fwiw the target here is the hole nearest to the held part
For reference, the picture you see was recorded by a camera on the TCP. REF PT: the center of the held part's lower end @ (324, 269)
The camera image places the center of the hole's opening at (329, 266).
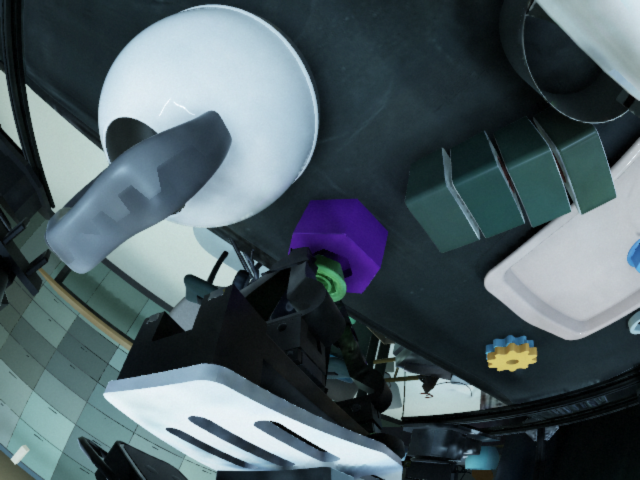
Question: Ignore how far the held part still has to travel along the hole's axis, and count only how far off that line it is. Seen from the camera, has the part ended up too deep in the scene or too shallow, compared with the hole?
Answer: Too deep
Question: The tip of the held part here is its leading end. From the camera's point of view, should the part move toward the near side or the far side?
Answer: Toward the near side.
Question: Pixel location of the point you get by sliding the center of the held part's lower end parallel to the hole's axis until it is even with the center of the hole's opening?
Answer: (325, 266)
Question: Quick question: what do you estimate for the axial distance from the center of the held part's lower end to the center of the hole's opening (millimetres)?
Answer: 2.5
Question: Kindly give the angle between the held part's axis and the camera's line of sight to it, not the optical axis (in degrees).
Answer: 49
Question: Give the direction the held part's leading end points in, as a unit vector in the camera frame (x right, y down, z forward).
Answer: [0.30, -0.63, 0.71]
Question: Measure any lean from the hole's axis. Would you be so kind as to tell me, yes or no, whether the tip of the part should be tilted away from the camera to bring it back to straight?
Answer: No
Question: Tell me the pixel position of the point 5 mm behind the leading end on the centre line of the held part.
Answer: (321, 275)
